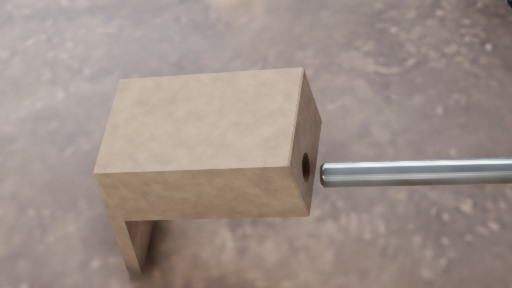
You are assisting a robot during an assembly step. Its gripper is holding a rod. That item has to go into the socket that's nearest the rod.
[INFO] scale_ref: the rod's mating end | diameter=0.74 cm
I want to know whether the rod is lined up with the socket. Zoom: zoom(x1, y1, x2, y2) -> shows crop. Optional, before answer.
zoom(260, 110, 410, 260)
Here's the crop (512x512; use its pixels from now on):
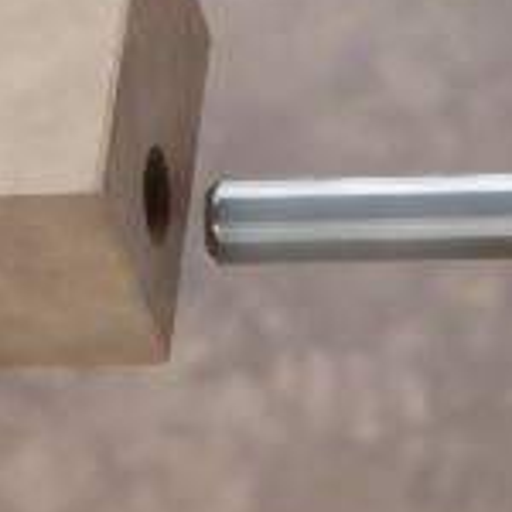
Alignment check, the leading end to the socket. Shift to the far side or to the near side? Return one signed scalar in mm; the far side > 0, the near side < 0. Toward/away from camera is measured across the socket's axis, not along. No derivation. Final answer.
-5
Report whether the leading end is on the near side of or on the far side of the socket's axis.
far side
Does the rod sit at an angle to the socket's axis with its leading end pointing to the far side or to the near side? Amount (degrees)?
near side, 8 deg
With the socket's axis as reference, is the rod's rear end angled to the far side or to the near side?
far side
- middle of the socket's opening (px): (157, 197)
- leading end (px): (207, 222)
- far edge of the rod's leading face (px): (211, 222)
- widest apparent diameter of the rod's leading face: 88 px
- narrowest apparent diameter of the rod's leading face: 8 px
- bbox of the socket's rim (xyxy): [144, 144, 170, 250]
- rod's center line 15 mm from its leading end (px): (385, 217)
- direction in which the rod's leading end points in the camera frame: [-0.99, 0.03, 0.15]
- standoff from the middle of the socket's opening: 3 mm
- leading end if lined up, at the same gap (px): (193, 196)
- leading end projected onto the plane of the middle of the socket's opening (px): (171, 223)
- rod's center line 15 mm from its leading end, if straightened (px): (382, 216)
